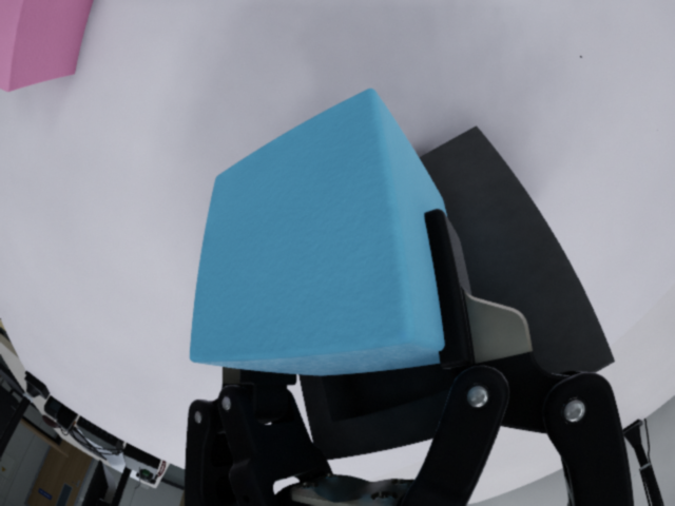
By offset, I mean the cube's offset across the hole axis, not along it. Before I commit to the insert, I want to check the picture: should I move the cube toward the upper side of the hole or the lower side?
Move it toward the lower side in the picture.

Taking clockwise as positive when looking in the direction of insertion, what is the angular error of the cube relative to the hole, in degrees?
12°

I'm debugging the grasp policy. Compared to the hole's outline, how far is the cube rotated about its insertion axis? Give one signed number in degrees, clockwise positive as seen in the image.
12°

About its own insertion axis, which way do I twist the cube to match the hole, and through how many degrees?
Counterclockwise, through 12 degrees.
